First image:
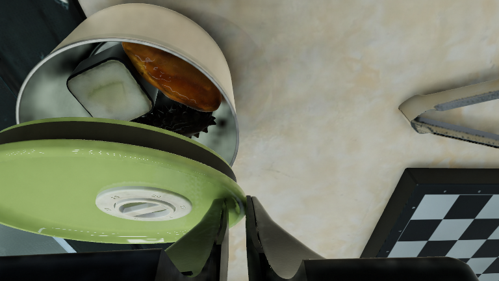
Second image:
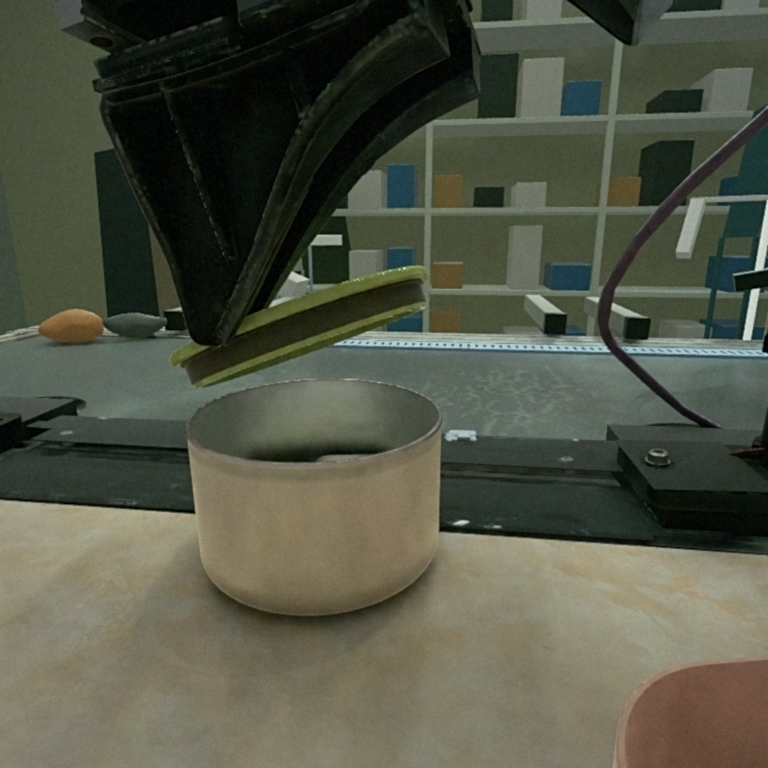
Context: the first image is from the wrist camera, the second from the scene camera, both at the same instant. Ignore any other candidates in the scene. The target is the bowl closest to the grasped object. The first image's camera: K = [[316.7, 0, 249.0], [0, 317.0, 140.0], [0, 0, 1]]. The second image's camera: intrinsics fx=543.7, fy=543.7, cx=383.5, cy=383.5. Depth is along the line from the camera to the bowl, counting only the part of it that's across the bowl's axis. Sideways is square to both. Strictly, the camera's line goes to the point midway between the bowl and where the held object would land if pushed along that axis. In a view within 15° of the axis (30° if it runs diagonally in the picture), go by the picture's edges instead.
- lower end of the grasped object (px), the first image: [122, 180]
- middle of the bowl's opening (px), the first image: [135, 140]
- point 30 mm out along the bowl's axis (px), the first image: [123, 178]
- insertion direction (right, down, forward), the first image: [-0.09, -0.60, 0.79]
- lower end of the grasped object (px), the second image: [313, 348]
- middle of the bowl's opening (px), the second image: [317, 414]
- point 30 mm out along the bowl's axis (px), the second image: [314, 350]
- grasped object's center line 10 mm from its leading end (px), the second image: [306, 326]
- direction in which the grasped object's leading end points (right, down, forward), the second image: [0.34, 0.94, 0.07]
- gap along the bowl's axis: 30.8 mm
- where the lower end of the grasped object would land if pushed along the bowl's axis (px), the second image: [316, 413]
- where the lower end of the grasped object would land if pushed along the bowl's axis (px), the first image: [135, 141]
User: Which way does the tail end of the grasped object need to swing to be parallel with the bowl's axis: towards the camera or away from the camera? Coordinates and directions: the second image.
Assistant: towards
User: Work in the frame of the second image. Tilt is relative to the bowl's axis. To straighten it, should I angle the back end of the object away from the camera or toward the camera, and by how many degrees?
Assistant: Toward the camera, 13 degrees
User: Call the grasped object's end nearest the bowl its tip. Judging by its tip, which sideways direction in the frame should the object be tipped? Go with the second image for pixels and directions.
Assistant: Left
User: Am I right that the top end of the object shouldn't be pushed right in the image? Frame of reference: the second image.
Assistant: No
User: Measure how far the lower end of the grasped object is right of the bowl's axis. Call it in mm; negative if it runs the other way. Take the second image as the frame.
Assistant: -0.3
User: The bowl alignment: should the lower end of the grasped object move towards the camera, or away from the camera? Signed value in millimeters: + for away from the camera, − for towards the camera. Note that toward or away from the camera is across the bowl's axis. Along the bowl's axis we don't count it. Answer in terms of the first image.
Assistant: -0.6
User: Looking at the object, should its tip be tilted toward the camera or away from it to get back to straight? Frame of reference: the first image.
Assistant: away
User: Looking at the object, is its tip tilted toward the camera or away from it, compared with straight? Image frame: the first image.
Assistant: toward
